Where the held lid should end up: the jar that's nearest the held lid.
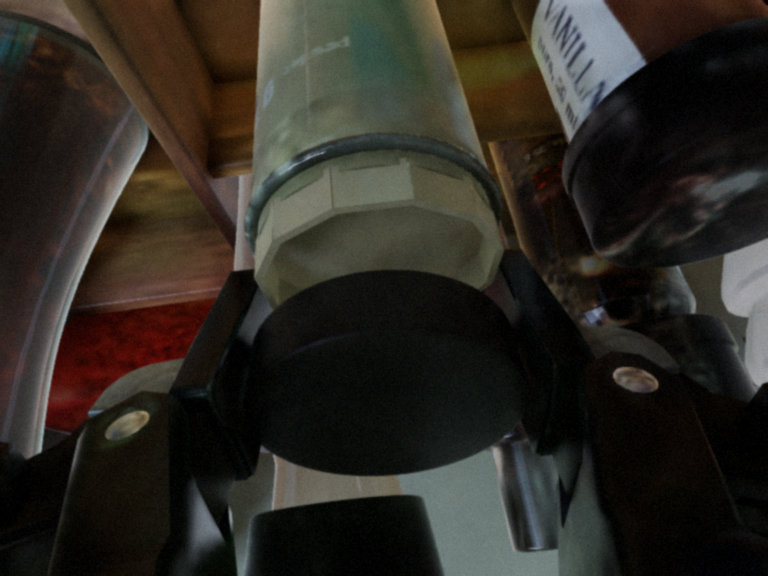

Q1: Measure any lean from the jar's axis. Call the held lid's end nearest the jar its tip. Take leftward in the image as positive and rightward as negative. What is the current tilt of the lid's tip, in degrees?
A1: -2°

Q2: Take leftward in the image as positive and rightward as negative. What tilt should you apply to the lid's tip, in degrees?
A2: 2°

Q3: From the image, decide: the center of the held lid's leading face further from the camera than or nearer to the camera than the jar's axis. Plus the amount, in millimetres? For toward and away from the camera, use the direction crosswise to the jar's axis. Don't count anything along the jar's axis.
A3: further, 12.8 mm

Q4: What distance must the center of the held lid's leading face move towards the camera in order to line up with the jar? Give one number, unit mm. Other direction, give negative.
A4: 12.8

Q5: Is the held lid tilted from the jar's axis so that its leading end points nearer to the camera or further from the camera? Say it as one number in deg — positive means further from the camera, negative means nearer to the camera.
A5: 15

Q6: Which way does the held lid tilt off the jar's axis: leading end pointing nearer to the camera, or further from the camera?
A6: further

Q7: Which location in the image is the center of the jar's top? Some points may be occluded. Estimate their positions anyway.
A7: (381, 280)

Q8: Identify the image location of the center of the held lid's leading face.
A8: (383, 363)

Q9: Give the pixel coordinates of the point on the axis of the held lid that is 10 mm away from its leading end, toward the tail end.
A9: (387, 410)

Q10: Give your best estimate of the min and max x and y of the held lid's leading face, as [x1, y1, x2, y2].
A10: [251, 268, 513, 425]

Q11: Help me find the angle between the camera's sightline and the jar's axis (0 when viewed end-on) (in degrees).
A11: 60°

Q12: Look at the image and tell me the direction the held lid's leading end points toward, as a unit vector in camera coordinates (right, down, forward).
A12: [-0.06, -0.71, 0.70]

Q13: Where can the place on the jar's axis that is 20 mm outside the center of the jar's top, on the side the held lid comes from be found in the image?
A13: (394, 388)

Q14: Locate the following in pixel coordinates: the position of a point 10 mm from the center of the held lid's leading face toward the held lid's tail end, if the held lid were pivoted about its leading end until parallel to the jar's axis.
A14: (389, 415)

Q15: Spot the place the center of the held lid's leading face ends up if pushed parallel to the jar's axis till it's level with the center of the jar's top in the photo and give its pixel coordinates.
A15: (378, 312)
